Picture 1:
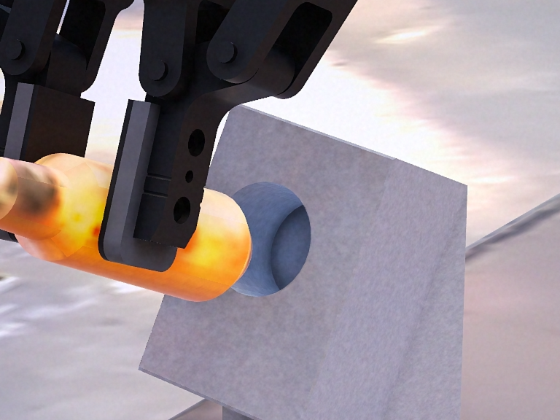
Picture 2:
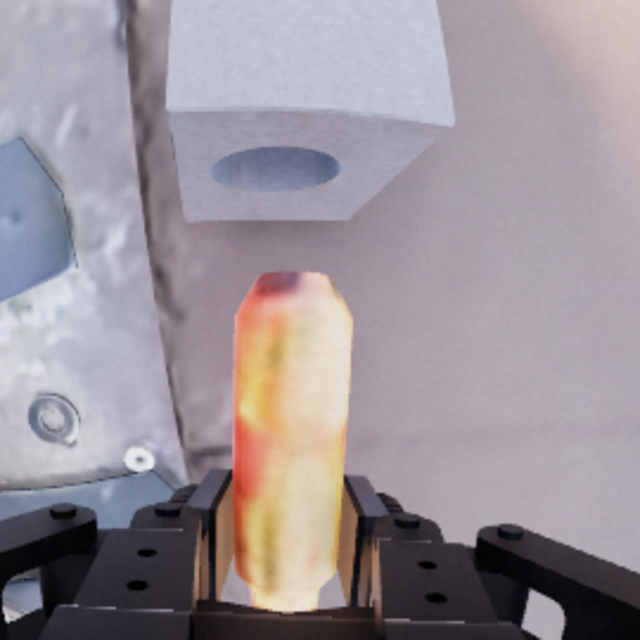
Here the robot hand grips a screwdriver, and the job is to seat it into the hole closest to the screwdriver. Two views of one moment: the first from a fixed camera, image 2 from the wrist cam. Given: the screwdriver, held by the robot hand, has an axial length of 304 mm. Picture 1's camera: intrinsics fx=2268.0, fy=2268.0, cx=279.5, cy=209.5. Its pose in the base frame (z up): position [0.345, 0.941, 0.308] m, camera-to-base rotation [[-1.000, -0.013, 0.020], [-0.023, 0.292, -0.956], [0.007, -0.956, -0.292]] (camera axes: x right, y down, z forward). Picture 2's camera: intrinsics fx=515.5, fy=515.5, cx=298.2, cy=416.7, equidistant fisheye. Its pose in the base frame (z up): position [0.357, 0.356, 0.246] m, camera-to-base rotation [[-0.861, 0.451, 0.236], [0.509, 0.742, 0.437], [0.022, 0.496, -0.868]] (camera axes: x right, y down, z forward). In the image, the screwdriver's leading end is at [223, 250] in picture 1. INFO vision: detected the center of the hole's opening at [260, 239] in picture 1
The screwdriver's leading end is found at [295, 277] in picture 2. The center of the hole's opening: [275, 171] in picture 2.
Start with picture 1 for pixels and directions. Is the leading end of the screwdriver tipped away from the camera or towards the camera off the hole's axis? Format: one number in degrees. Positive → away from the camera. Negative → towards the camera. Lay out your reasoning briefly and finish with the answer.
If it were straight, the screwdriver would be seen about 30° from end-on
It's seen about 34° from end-on
Its tail end leans 34 - 30 = 4° away from the camera, so its leading end points towards the camera
Final answer: -4

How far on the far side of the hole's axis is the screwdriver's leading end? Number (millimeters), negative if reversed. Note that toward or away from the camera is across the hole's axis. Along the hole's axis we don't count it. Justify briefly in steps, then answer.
Picture 1: leading end at [223, 250], hole at [260, 239]
Picture 2: leading end at [295, 277], hole at [275, 171]
Let g be the gap along the axis, d the offset away from picture 1's camera, and s the offset downward in picture 1
s ≈ 5.5 mm
In picture 1 it looks 8.5 mm out along the axis: 0.49 g + 0.87 d - 0.01 s = 8.5
In picture 2 it looks 25.4 mm out along the axis: 0.94 g - 0.01 d + 0.35 s = 25.4
Solving: g = 24.9 mm, d = -4.2 mm
Final answer: -4.2

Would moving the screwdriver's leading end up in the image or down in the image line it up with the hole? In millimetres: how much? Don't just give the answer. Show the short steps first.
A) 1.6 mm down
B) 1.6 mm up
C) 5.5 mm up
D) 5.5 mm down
Leading end at [223, 250], hole at [260, 239]
Gap along the axis ≈ 25.0 mm
Pushed straight in, it lands at [268, 262]
Its miss has a component of 20.5 px down in the image
Scale that way ≈ 3.71 px/mm
Offset = 20.5 / 3.71 = 5.5 mm
Final answer: C
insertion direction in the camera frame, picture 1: [0.46, 0.14, 0.88]
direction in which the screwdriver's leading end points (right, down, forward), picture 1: [0.53, 0.15, 0.84]
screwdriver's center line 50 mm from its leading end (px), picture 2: [286, 483]
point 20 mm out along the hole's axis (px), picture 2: [278, 253]
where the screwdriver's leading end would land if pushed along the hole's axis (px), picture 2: [291, 178]

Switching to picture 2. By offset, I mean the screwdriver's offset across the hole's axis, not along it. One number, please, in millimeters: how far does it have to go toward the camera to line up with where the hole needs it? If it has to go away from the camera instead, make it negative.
+5.7 mm
